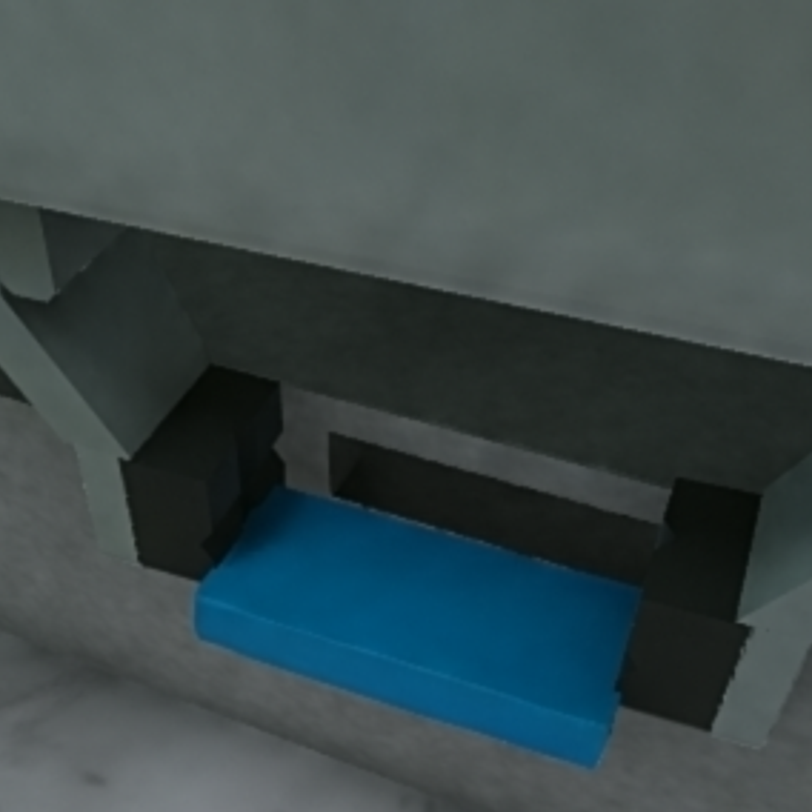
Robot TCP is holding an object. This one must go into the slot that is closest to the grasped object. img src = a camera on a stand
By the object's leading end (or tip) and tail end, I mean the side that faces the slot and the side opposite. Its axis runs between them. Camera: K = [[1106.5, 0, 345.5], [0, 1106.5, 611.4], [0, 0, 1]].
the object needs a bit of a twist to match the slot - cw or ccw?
ccw
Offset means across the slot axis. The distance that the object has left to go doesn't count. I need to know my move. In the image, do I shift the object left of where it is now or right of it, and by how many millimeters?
Right of it, 3 mm
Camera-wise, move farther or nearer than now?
Farther
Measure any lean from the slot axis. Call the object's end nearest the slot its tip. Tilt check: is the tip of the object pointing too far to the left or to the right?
left
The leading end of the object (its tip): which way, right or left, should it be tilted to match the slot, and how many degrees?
Right, 3°
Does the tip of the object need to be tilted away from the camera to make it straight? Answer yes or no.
no
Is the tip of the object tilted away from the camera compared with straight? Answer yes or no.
yes
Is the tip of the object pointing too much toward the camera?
No
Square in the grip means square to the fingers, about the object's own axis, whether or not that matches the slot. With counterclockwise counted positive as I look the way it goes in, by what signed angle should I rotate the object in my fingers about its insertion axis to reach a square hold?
2°
